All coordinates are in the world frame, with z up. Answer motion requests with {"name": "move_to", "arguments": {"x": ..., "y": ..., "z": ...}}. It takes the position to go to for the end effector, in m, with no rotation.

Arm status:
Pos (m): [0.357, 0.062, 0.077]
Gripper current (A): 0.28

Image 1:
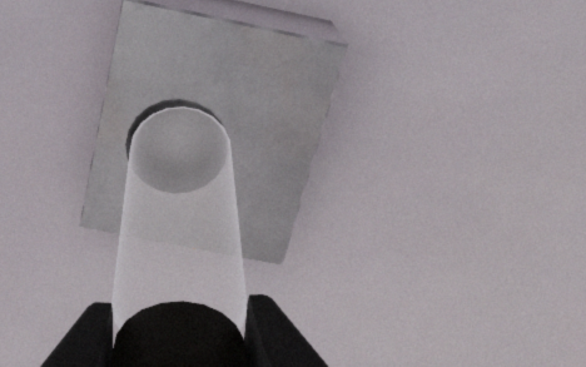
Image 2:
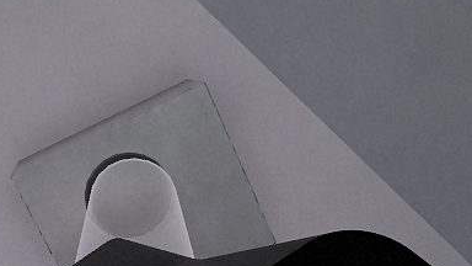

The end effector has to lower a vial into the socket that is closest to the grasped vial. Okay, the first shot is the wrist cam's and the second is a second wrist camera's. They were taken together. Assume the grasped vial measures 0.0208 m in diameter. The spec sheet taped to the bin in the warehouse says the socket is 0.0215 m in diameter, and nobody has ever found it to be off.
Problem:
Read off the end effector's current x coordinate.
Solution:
0.357

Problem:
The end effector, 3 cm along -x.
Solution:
{"name": "move_to", "arguments": {"x": 0.327, "y": 0.062, "z": 0.077}}
